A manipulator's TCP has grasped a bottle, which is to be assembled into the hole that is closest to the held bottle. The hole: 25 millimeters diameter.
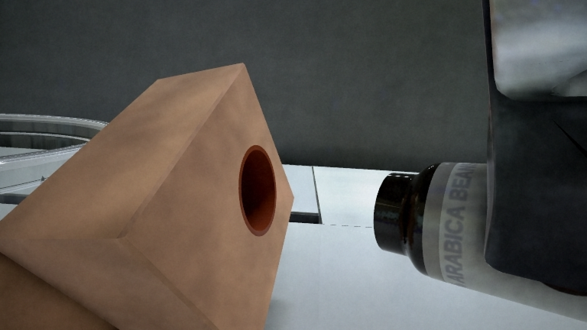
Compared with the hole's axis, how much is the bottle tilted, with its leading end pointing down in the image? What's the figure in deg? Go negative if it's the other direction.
-9
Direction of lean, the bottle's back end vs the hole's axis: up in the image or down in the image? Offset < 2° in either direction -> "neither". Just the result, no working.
down
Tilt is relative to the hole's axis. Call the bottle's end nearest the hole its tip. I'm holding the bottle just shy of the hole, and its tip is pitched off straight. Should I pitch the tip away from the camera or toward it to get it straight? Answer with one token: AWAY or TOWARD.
TOWARD
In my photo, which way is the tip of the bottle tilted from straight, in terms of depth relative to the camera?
Away from the camera
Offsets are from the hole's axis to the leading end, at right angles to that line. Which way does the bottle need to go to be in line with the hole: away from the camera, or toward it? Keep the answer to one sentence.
It needs to go away from the camera.
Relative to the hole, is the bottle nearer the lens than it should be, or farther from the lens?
Nearer
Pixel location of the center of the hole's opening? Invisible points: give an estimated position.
(260, 190)
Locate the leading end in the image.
(391, 211)
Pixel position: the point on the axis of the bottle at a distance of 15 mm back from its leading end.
(463, 223)
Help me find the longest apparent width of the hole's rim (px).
81 px
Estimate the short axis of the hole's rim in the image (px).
34 px
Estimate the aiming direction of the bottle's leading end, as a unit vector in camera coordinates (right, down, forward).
[-0.75, -0.05, 0.66]
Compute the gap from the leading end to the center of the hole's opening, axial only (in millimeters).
38 mm
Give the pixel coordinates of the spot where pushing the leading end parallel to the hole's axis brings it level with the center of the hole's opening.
(244, 215)
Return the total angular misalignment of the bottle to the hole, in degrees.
25°
